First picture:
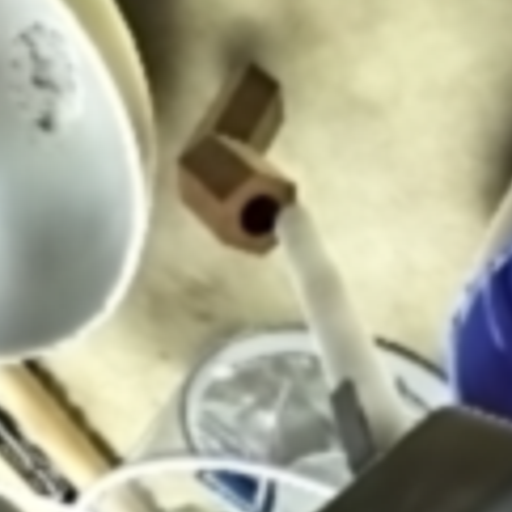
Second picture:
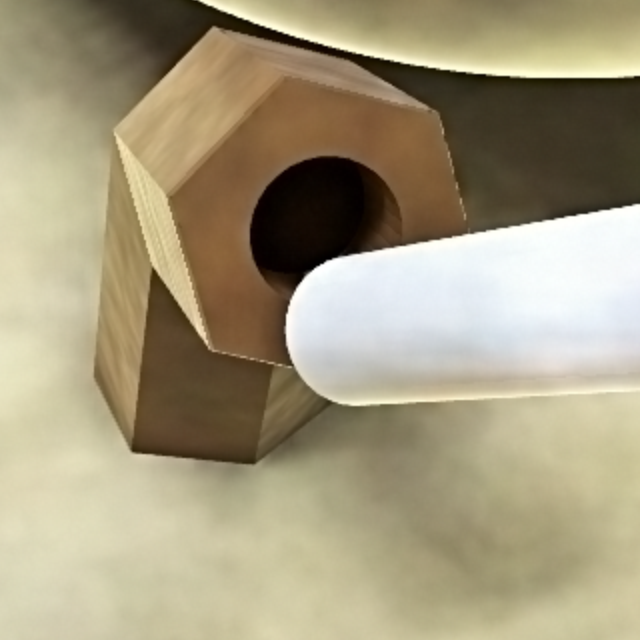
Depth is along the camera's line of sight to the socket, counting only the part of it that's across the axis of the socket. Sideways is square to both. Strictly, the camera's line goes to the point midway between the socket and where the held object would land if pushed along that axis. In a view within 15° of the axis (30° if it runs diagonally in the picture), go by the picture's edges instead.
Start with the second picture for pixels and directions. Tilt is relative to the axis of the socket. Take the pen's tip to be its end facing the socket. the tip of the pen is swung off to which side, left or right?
left
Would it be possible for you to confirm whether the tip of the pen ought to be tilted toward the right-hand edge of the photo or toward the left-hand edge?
It ought to be tilted toward the right-hand edge.
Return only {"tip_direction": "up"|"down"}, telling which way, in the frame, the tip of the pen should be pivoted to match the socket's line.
{"tip_direction": "up"}
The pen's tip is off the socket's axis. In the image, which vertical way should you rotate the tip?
Up
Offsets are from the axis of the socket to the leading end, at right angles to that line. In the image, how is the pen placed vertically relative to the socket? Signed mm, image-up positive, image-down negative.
-4 mm
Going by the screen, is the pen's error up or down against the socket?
The error is down on the screen.
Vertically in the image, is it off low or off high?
Low
